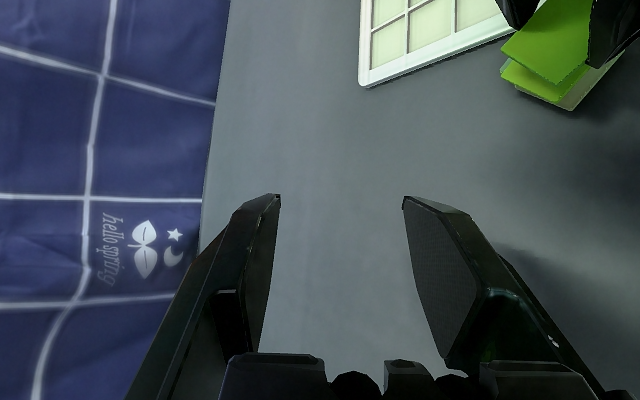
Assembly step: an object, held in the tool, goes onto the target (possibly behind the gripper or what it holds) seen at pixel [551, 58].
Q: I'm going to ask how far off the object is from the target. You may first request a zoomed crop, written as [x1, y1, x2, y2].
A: [430, 0, 640, 210]
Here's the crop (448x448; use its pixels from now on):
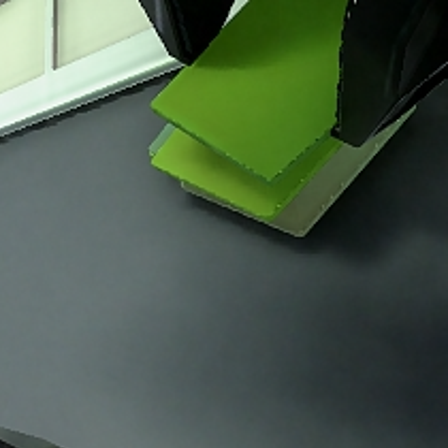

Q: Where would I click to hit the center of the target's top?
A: (258, 123)

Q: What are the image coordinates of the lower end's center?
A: (279, 80)

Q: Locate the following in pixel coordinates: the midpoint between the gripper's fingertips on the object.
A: (271, 86)

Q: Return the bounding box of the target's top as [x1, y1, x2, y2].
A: [147, 31, 399, 219]

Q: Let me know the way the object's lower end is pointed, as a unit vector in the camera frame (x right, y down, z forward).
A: [0.68, 0.09, 0.73]

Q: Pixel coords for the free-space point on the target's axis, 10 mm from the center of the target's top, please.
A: (245, 102)

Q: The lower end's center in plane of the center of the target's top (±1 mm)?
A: no

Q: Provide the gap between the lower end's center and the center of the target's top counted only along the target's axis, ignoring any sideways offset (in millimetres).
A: 13

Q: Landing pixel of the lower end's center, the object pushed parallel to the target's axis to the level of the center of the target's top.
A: (294, 111)

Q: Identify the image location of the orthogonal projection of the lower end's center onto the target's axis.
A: (240, 95)

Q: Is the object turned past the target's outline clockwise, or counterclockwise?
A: clockwise

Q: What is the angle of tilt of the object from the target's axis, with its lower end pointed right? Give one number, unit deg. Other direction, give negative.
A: -6

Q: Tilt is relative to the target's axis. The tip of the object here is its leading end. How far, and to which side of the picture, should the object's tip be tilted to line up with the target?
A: 6° to the right
